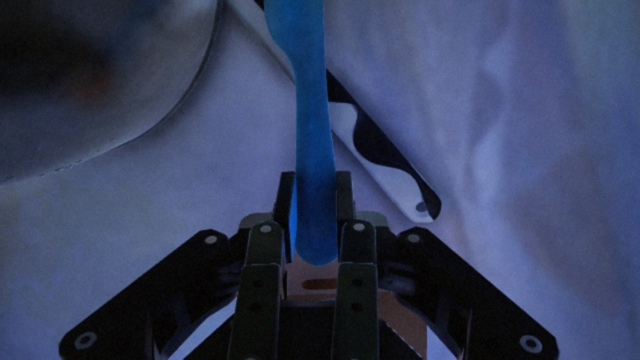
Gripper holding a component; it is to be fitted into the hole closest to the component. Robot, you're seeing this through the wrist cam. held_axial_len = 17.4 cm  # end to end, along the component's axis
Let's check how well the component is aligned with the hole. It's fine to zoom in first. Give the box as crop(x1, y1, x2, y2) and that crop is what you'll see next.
crop(210, 110, 450, 350)
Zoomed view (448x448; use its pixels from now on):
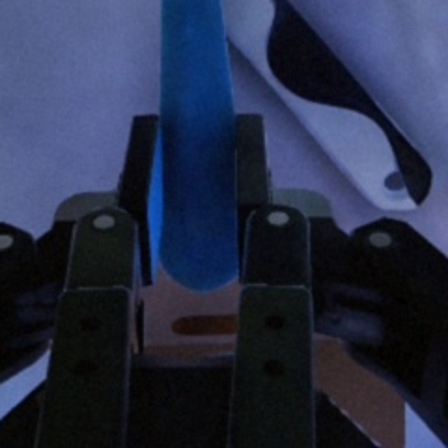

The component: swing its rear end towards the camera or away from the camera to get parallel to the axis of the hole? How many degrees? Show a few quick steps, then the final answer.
If it were straight, the component would be seen about 63° from end-on
It's seen about 65° from end-on
Its rear end leans 65 - 63 = 2° away from the camera, so its leading end points towards the camera
Answer: 2 deg towards

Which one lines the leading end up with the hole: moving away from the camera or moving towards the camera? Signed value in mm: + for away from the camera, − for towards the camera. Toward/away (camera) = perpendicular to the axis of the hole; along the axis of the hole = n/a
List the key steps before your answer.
Leading end at (203, 291), hole at (218, 324)
Gap along the axis ≈ 9.2 mm
Pushed straight in, it lands at (206, 324)
Its miss has a component of 1.2 px away from the camera
Scale that way ≈ 1.96 px/mm
Offset = 1.2 / 1.96 = 0.6 mm
Answer: -0.6
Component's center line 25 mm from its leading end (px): (199, 197)
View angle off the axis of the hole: 61 deg
